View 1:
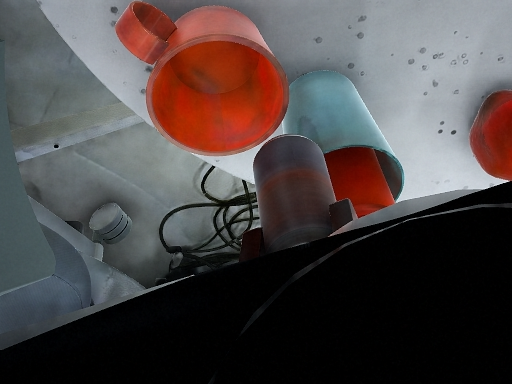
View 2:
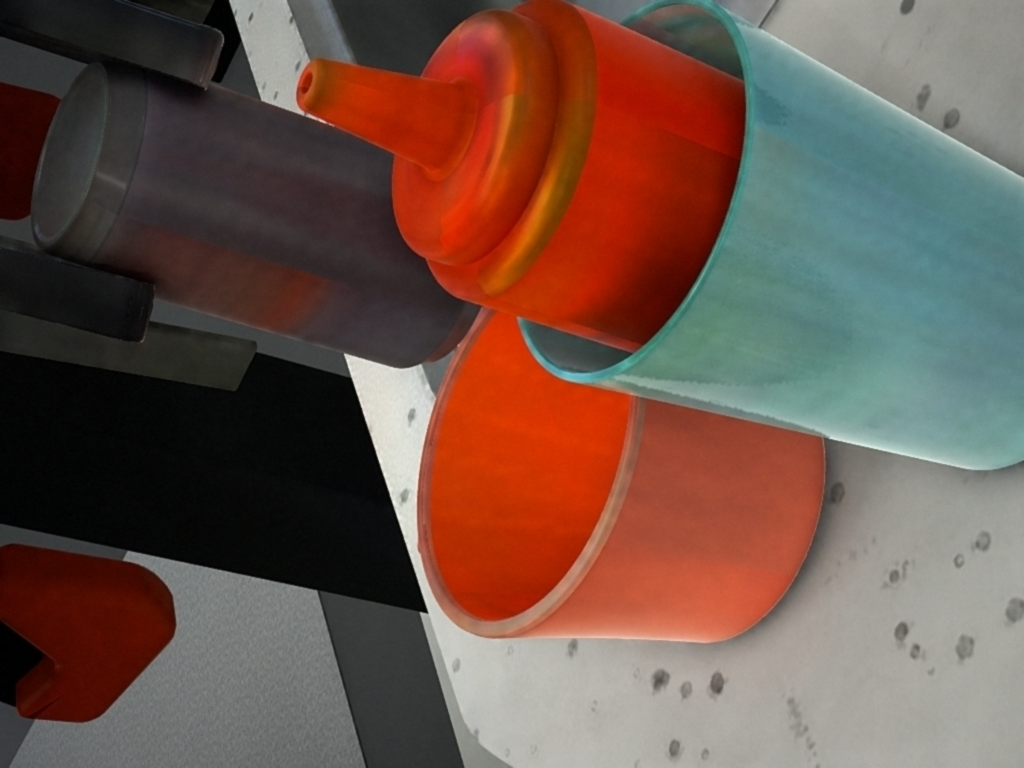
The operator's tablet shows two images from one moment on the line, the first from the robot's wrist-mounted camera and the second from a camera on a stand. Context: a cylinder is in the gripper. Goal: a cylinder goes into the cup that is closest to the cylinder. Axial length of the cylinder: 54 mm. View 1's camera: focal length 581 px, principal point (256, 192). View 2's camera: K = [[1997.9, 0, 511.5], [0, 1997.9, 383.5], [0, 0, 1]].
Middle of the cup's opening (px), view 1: (218, 101)
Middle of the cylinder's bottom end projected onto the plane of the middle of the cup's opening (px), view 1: (277, 115)

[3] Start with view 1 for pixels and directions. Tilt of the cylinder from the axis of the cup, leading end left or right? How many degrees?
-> 0°
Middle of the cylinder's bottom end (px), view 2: (447, 276)
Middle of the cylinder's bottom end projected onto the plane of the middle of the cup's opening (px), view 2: (619, 332)
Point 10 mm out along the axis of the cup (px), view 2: (461, 424)
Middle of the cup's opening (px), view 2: (518, 440)

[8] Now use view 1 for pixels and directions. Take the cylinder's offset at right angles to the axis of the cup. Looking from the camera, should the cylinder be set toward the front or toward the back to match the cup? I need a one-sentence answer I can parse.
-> It should be set toward the front.

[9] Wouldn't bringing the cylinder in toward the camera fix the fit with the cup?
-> Yes
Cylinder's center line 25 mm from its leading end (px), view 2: (280, 222)
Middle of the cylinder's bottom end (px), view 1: (287, 158)
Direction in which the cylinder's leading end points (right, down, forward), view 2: [0.83, 0.24, 0.50]
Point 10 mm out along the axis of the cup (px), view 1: (219, 115)
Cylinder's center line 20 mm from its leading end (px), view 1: (294, 193)
